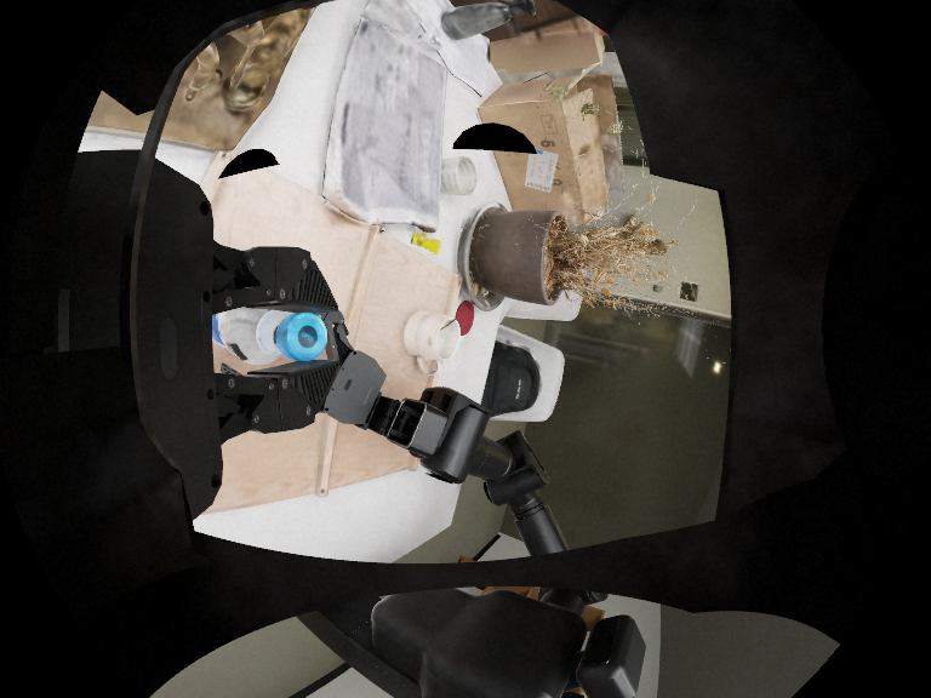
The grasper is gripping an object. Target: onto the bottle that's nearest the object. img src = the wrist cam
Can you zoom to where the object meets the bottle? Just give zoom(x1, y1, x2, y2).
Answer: zoom(240, 260, 370, 390)
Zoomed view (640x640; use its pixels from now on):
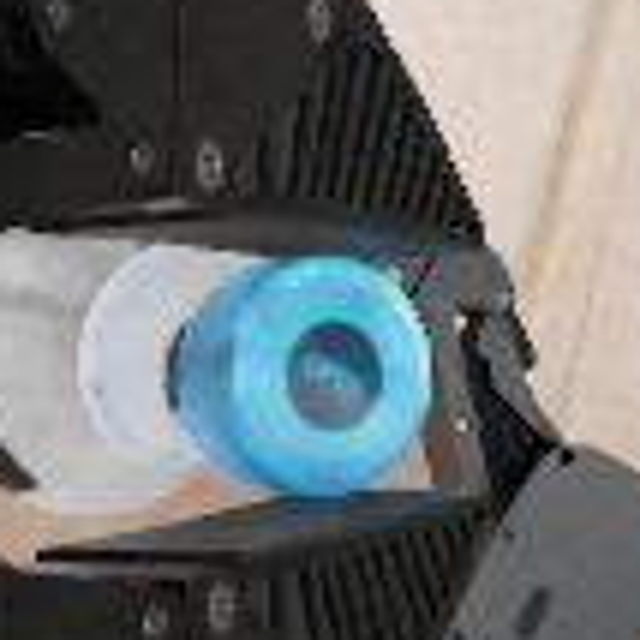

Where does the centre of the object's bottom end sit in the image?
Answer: [280, 376]

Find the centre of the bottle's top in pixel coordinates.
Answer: [230, 372]

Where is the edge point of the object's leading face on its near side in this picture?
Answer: [180, 341]

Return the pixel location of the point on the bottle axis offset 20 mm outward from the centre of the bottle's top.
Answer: [301, 399]

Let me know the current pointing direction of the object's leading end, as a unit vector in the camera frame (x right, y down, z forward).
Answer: [-0.81, -0.03, 0.59]

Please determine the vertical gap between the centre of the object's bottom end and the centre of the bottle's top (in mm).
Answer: 13.8 mm

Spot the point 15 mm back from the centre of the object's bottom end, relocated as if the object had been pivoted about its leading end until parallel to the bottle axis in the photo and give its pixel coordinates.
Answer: [338, 397]

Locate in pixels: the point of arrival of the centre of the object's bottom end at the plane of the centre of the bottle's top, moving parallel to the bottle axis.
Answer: [232, 359]

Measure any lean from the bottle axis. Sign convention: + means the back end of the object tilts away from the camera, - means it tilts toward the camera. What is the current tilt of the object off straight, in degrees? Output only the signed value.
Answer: -10

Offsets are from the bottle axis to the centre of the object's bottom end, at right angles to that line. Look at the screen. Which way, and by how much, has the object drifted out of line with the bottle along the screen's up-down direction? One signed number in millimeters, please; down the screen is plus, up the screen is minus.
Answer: -1.9 mm

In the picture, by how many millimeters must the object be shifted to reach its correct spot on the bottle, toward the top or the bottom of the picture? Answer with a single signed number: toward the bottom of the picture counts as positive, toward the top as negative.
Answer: +1.9 mm
